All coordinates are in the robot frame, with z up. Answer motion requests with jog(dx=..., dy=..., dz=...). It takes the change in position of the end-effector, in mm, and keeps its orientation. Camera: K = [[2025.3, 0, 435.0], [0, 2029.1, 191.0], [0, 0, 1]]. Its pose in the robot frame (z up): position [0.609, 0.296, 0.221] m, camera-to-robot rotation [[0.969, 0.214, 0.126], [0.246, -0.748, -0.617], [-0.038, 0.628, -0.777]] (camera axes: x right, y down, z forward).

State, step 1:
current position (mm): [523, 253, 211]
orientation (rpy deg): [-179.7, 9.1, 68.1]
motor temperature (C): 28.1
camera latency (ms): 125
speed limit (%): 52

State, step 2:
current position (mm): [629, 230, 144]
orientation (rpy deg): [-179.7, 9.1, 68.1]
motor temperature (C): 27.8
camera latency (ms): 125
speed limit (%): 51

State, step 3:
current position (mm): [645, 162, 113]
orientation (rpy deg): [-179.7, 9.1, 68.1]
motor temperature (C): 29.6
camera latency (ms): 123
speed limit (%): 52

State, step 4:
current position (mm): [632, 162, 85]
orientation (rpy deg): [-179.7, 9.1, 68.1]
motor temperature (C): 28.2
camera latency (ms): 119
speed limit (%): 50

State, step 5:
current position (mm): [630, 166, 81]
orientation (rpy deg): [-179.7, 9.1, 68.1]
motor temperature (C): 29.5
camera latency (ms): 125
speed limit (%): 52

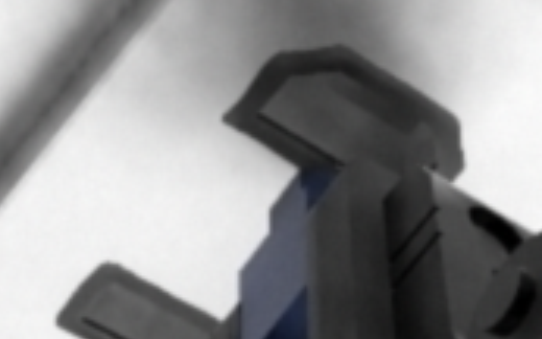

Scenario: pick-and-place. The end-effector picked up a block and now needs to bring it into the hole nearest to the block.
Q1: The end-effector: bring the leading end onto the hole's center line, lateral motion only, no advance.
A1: jog(dx=-2, dy=7, dz=0)

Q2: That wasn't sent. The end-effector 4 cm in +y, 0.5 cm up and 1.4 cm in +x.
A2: jog(dx=14, dy=40, dz=5)
